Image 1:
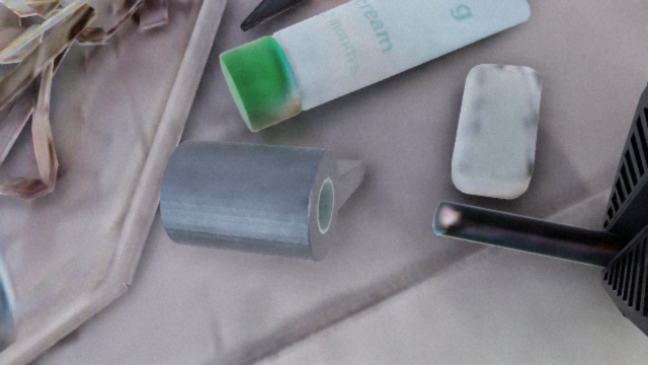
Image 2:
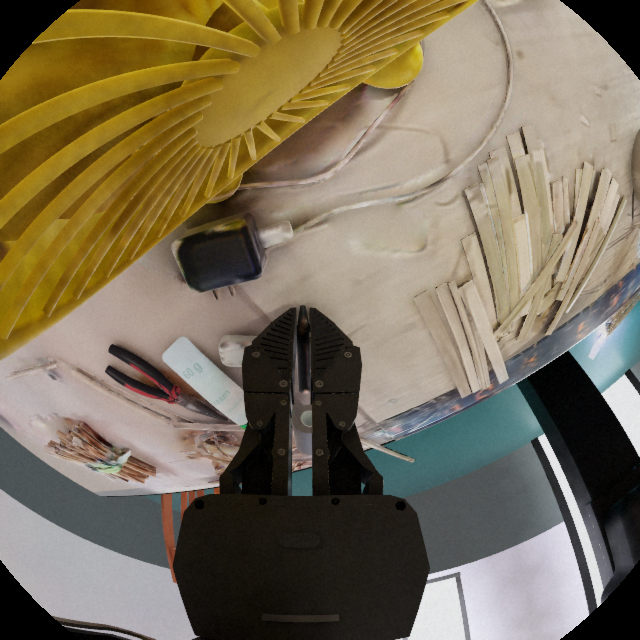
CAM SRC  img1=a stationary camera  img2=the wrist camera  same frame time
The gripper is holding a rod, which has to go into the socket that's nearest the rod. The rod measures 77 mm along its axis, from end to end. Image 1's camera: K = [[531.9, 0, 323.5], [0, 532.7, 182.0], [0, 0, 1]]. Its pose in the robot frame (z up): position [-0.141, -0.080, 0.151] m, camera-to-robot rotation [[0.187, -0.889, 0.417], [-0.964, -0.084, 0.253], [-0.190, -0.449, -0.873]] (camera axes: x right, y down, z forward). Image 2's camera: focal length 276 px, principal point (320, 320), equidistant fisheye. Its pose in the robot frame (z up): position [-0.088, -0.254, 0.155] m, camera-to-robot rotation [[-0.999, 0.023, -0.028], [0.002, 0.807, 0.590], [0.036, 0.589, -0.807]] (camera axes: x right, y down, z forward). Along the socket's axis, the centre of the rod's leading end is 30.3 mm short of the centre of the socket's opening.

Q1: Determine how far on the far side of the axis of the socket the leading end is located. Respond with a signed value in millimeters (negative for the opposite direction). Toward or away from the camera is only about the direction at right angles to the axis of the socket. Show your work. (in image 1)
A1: Image 1: leading end at (435, 216), socket at (326, 205)
Image 2: leading end at (304, 390), socket at (309, 418)
Let g be the gap along the axis, d the offset away from image 1's camera, and s the offset downward in image 1
s ≈ 0.0 mm
In image 1 it looks 31.6 mm out along the axis: 0.97 g + 0.25 d = 31.6
In image 2 it looks 23.8 mm out along the axis: 0.55 g + 0.78 d + 0.3 s = 23.8
Solving: g = 30.2 mm, d = 9.2 mm
=> 9.2
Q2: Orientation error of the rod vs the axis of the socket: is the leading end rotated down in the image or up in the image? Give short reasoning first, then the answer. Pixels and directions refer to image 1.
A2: Leading end at (435, 216)
50 mm back along its center line: (614, 251)
If it were straight, that would be at (628, 235)
The difference has a component of 17.8 px down in the image
At about 3.7 px/mm, that's 17.8 / 3.7 = 4.8 mm
Its tail end leans asin(4.8 / 50) = 6° that way, so its leading end points up in the image
=> up
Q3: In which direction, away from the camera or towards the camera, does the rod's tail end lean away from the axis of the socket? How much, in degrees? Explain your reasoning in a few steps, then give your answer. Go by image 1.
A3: If it were straight, the rod would be seen about 87° from end-on
It's seen about 97° from end-on
Its tail end leans 97 - 87 = 10° away from the camera, so its leading end points towards the camera
=> away, 10 deg
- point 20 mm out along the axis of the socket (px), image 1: (396, 212)
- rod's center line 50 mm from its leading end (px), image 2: (303, 338)
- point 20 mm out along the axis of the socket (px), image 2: (309, 405)
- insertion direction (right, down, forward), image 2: [0.00, 0.81, 0.59]
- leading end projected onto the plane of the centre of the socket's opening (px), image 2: (305, 411)
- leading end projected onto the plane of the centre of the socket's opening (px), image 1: (333, 206)
